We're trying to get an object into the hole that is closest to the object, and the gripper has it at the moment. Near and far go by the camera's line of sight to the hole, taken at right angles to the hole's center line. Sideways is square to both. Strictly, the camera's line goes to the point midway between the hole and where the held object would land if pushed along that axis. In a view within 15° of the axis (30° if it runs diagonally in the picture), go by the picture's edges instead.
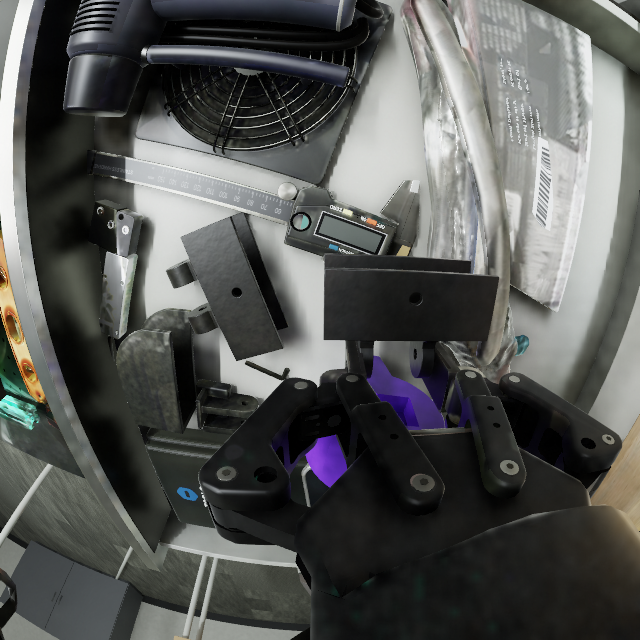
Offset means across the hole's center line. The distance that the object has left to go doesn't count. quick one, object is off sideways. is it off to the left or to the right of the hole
to the left
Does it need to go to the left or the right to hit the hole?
right
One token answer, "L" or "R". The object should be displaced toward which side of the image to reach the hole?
R
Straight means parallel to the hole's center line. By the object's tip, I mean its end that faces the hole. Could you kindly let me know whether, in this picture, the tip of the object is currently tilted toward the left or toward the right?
The tip is tilted toward the right.
